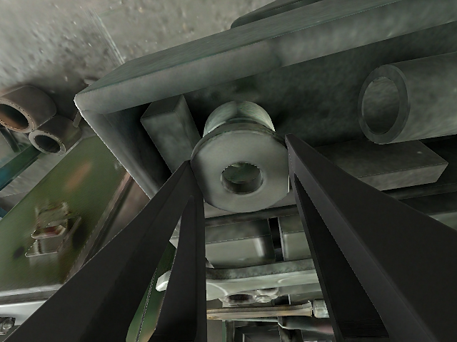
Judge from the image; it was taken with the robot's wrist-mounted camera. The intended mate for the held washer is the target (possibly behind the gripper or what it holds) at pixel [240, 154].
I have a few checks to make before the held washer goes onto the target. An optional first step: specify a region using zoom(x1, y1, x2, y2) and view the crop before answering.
zoom(140, 50, 310, 220)
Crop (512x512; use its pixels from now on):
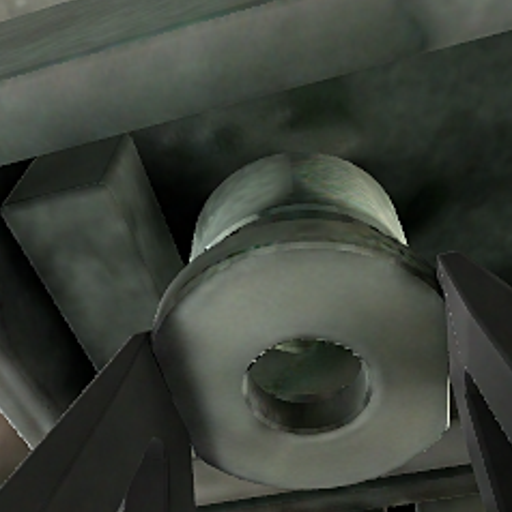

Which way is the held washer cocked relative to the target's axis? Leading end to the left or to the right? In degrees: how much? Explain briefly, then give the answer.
Leading end at (304, 358)
10 mm back along its center line: (306, 404)
If it were straight, that would be at (308, 406)
The difference has a component of 1.8 px to the left
At about 7.25 px/mm, that's 1.8 / 7.25 = 0.2 mm
Its back end leans asin(0.2 / 10) = 1° that way, so its leading end points to the right
=> right, 1 degree

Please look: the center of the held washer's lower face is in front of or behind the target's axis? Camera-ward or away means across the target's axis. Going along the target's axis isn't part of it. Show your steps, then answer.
Leading end at (304, 358), target at (301, 314)
Gap along the axis ≈ 13.5 mm
Pushed straight on, it lands at (300, 305)
Its miss has a component of 9.3 px toward the viewer
Scale that way ≈ 4.7 px/mm
Offset = 9.3 / 4.7 = 2.0 mm
=> in front

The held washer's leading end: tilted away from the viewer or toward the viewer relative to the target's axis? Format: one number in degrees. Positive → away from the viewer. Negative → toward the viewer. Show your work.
If it were straight, the held washer would be seen about 42° from end-on
It's seen about 39° from end-on
Its back end leans 42 - 39 = 3° toward the viewer, so its leading end points away from the viewer
=> 3

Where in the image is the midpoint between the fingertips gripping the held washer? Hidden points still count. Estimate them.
(296, 325)

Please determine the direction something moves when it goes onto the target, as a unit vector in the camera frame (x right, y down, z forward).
[-0.01, -0.67, 0.74]

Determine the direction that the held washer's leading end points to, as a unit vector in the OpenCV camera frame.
[0.02, -0.64, 0.77]
